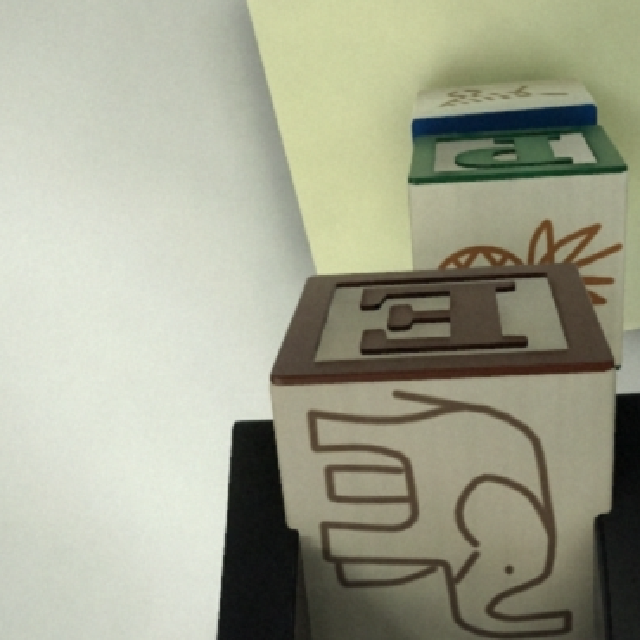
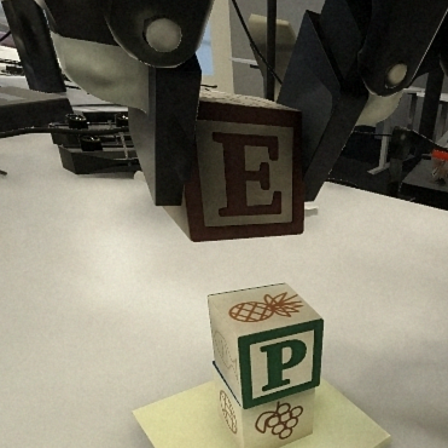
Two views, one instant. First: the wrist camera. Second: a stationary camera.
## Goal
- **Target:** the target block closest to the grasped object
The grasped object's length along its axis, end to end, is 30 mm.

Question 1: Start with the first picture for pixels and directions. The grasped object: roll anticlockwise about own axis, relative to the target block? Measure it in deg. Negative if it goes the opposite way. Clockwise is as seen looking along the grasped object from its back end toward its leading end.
0
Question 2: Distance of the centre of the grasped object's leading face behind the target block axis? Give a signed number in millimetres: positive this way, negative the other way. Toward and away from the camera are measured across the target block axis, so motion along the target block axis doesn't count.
2.5
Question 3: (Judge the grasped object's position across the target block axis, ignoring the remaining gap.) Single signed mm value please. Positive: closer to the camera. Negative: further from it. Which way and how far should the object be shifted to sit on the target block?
2.5
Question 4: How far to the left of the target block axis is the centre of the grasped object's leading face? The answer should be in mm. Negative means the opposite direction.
10.1
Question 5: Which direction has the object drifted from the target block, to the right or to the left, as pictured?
It has drifted to the left.
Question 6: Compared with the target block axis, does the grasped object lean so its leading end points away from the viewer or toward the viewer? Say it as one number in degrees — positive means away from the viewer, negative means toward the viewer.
1
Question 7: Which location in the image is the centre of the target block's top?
[518, 278]
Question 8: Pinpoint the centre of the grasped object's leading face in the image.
[446, 392]
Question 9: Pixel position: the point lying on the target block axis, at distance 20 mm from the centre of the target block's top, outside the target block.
[527, 330]
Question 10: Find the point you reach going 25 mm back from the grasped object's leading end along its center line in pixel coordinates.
[447, 497]
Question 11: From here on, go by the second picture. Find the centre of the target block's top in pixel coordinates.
[265, 306]
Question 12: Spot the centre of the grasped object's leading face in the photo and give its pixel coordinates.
[232, 220]
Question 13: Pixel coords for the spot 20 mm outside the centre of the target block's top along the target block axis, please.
[263, 250]
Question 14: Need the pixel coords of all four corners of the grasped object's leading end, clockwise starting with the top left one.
[161, 207], [262, 204], [304, 234], [191, 243]
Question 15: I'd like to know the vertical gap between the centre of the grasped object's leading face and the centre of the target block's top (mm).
30.8 mm
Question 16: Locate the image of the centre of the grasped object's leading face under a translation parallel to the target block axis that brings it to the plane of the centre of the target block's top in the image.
[238, 316]
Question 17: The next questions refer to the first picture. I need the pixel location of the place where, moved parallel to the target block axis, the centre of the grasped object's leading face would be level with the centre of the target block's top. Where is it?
[448, 301]
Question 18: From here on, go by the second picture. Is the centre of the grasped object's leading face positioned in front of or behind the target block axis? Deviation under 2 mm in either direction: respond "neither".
In front
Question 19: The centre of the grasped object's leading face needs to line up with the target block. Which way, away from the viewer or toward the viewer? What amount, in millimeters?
Away, 6.1 mm
